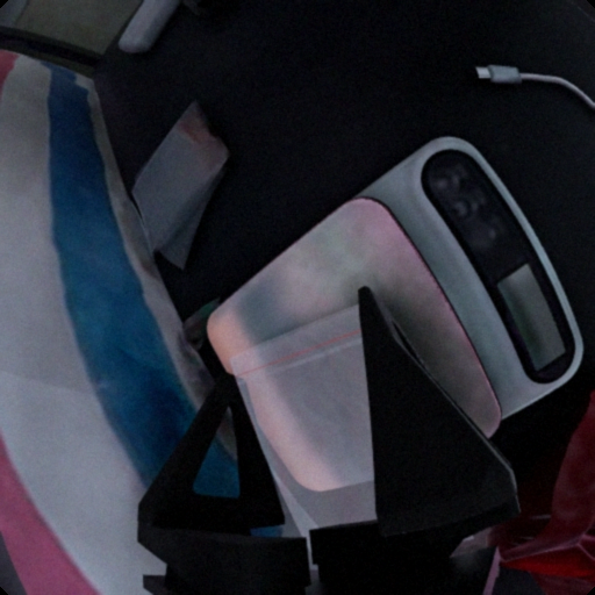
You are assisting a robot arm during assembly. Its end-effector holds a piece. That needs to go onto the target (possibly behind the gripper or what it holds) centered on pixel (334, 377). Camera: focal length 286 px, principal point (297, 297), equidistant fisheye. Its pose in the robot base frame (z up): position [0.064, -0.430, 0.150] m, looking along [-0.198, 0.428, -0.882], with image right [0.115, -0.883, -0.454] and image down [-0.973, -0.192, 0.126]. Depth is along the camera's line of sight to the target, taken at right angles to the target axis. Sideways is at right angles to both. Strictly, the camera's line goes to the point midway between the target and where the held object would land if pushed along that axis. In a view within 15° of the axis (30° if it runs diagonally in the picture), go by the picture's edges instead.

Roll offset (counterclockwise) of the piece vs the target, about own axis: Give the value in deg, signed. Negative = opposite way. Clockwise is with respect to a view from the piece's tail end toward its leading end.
-1.3

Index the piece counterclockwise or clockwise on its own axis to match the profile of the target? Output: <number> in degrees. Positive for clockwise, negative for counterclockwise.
-1.3

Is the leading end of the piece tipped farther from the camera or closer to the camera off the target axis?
farther

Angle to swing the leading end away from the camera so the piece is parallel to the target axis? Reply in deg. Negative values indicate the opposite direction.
-8.0

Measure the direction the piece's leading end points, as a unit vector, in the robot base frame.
[-0.20, -0.14, -0.97]

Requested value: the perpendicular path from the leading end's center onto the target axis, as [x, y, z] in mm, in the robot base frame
[18.9, 15.2, 0.0]

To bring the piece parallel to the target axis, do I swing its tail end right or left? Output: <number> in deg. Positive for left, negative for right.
-11.6

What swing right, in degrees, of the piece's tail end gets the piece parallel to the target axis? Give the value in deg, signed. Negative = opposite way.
+11.6

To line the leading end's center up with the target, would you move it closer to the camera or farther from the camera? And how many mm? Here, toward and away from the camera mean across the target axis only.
closer, 12.6 mm

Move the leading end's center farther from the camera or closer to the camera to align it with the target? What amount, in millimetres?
closer, 12.6 mm

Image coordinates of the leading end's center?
(338, 450)

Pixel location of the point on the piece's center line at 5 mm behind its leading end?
(333, 455)

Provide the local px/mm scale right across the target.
2.1

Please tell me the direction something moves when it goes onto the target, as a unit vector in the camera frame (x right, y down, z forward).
[0.45, -0.13, 0.88]

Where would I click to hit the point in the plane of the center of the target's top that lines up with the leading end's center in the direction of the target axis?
(357, 419)

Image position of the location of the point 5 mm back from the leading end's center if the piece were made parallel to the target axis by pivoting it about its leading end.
(334, 457)
